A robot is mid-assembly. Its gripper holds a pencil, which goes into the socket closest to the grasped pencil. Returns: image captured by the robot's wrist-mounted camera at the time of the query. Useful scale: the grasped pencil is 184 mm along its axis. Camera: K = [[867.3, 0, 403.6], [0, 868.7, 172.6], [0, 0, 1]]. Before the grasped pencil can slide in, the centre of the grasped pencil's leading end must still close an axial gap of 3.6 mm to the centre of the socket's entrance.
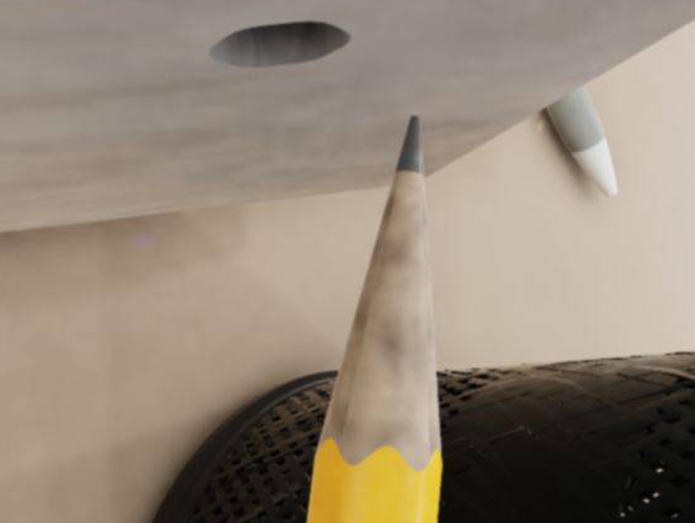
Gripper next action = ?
Tilt the pencil's back end 15° right and 5° away from the camera, pivoting on its leading end. Shift the pencil 7.2 mm left and 6.5 mm towards the camera. Then push it straight in.
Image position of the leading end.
(415, 115)
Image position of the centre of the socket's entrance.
(280, 46)
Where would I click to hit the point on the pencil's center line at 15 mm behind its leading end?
(389, 361)
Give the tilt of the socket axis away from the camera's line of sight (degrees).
73
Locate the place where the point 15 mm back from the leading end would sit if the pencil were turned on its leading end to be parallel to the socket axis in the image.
(454, 359)
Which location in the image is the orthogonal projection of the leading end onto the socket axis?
(289, 109)
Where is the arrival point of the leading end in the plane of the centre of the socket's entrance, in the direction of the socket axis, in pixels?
(406, 59)
